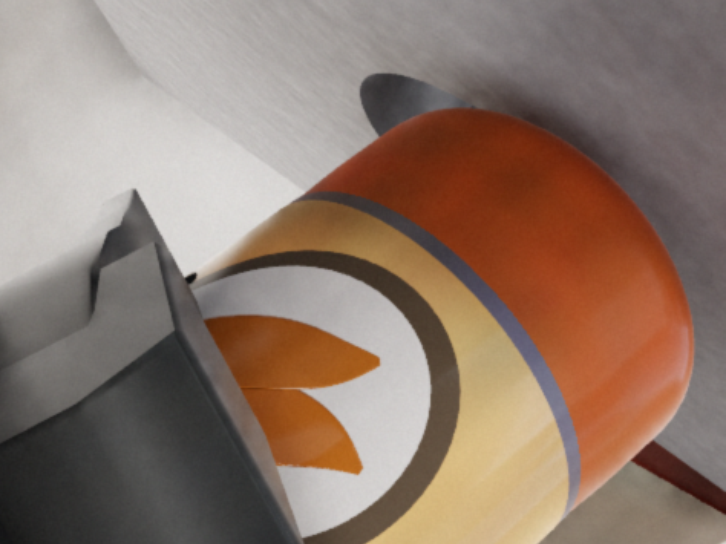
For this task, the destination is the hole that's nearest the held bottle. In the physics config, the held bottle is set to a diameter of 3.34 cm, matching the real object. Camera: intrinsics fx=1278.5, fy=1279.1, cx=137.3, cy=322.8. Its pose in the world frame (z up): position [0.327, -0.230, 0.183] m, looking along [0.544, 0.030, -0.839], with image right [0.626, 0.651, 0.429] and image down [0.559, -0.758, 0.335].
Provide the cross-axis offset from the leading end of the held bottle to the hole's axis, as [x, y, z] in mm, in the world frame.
[4.7, 0.0, -14.9]
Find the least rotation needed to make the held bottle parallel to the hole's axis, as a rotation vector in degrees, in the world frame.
[8, 0, 21]
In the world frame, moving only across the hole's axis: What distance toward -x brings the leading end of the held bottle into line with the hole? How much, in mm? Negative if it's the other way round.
-4.7
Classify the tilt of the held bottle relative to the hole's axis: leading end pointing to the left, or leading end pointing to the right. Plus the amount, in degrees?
9° right
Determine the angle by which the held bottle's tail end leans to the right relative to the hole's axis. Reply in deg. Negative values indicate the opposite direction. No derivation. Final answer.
-9
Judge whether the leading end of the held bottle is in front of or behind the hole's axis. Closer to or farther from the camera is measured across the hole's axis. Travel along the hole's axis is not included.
in front
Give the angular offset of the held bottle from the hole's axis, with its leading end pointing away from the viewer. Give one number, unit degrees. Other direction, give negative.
+20
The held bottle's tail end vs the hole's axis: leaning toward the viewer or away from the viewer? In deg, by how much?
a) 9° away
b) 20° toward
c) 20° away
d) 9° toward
b
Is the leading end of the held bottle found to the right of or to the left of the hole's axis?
right
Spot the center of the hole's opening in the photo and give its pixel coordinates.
(499, 195)
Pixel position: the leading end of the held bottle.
(543, 260)
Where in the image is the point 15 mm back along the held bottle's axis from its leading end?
(421, 358)
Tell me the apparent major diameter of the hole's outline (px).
364
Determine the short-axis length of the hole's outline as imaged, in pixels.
104
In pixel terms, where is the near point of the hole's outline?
(534, 146)
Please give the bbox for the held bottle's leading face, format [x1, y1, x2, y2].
[408, 101, 704, 407]
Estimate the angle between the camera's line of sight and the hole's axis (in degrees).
74
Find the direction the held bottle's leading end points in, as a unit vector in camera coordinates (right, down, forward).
[0.77, -0.55, 0.33]
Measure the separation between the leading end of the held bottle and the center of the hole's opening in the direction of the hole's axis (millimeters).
6.2
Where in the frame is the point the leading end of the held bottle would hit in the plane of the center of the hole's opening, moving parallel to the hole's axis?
(589, 205)
